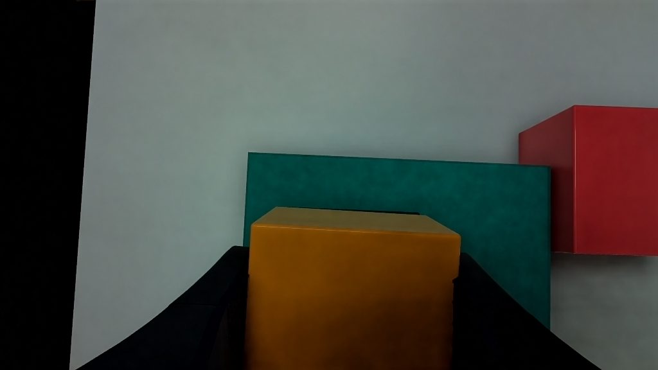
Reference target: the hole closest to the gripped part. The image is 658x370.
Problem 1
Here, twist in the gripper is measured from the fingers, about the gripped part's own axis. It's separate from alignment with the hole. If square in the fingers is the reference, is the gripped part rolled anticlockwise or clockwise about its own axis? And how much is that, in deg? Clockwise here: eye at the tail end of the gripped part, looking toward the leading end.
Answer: 1 degree clockwise
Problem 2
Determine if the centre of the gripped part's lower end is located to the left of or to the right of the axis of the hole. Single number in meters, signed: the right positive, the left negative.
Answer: -0.0003
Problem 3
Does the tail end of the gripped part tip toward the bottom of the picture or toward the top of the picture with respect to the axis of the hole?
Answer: Down
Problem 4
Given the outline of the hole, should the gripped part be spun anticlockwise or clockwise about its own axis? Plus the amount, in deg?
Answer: 1 degree anticlockwise
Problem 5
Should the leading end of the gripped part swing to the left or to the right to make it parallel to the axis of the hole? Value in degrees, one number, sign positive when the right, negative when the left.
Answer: -3
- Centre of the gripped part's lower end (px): (347, 286)
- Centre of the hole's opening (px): (346, 281)
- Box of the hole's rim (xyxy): [269, 206, 420, 358]
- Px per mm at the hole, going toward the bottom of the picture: 3.6
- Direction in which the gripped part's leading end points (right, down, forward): [0.02, -0.04, 1.00]
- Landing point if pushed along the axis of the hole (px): (345, 283)
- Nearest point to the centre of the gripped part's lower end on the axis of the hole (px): (348, 284)
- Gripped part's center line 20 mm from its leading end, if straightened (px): (352, 294)
